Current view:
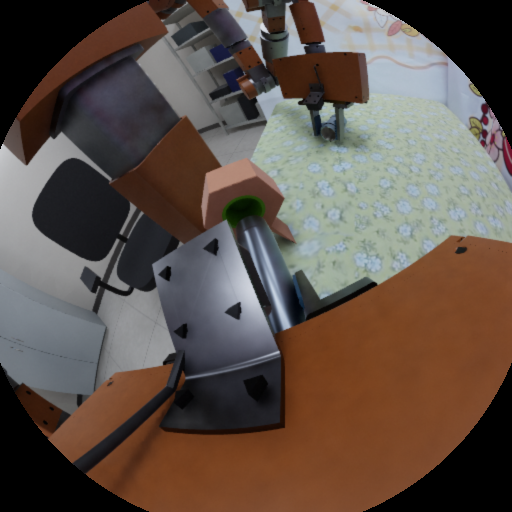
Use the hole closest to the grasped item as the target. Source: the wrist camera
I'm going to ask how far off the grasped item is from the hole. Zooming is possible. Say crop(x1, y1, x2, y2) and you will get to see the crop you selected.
crop(140, 140, 360, 360)
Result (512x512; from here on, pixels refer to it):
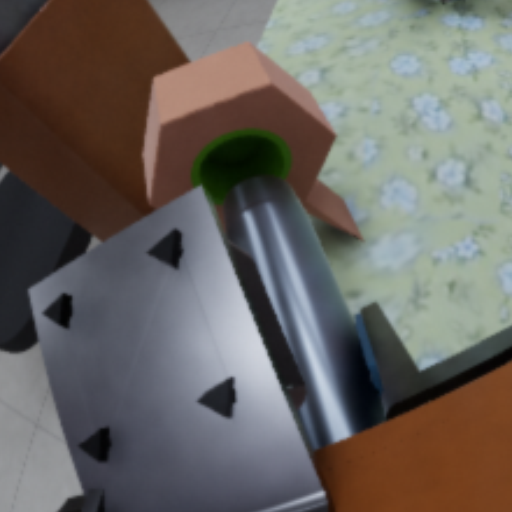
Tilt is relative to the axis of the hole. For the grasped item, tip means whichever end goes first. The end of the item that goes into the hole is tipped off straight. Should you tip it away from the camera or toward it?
toward
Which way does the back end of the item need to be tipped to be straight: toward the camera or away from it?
The back end needs to be tipped away from the camera.
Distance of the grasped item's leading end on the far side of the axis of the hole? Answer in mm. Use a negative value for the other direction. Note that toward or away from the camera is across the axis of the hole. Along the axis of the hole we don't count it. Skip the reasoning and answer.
6.4
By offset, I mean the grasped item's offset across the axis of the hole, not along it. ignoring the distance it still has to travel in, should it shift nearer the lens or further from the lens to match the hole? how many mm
nearer the lens, 6.4 mm
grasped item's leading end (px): (257, 200)
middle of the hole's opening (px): (242, 170)
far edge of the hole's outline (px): (252, 197)
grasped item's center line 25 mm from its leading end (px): (274, 247)
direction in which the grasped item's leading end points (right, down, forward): [-0.27, -0.78, 0.56]
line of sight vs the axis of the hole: 44°
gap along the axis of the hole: 13.1 mm
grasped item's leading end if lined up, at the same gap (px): (249, 192)
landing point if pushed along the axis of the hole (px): (249, 178)
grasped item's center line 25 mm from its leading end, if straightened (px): (274, 248)
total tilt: 2°
